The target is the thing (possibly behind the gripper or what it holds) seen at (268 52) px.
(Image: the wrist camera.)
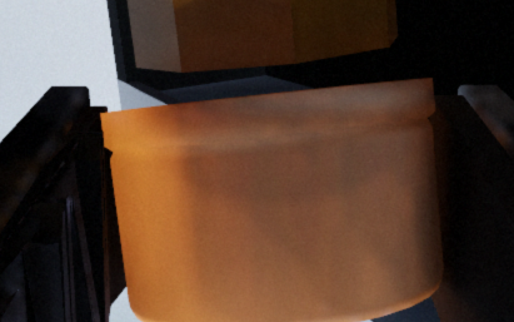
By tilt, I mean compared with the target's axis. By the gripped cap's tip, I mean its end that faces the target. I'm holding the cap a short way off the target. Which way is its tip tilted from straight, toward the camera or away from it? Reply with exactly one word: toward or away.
away
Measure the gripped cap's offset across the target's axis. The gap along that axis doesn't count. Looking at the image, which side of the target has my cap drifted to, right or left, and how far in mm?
Left, 0.7 mm
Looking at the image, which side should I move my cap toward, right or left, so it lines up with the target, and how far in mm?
Right, 0.7 mm
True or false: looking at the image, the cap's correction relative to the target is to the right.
True
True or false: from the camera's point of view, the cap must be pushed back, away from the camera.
True
